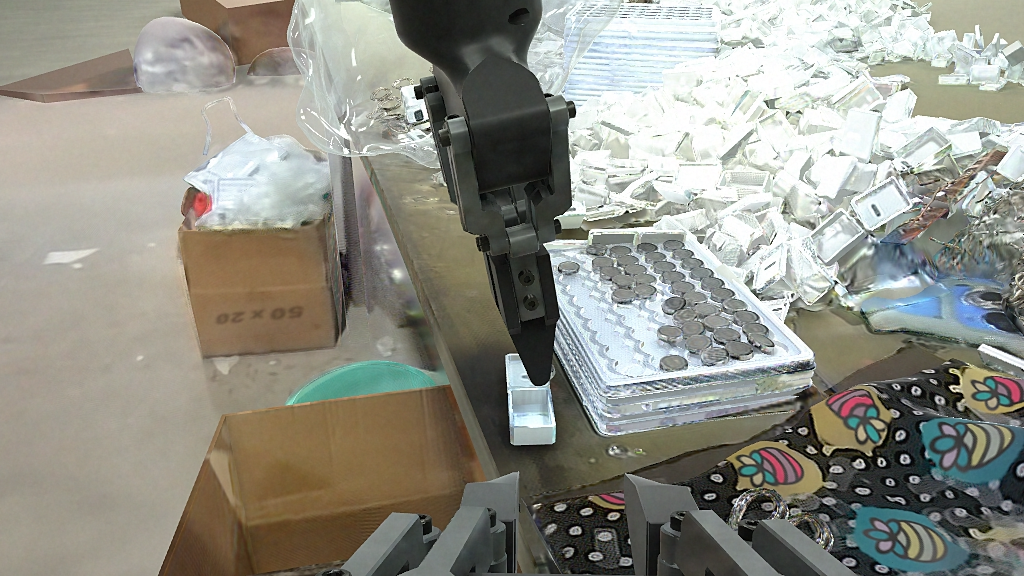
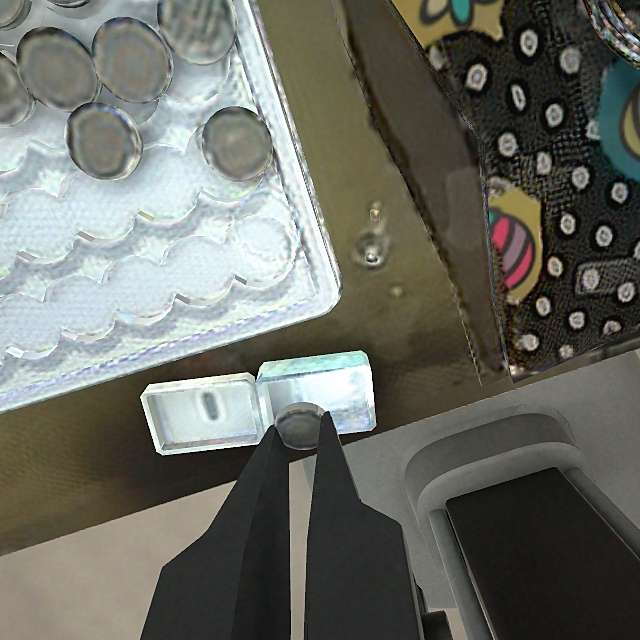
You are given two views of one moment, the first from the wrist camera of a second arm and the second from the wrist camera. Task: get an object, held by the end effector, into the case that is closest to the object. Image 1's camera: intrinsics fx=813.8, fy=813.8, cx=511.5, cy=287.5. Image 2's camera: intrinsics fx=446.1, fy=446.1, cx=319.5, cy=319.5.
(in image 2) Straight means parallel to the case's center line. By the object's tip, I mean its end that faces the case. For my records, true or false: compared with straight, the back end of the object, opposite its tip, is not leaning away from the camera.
False

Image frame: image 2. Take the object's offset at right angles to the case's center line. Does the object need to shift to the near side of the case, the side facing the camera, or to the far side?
far

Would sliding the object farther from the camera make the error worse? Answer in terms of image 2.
No

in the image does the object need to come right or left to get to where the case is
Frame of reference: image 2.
right
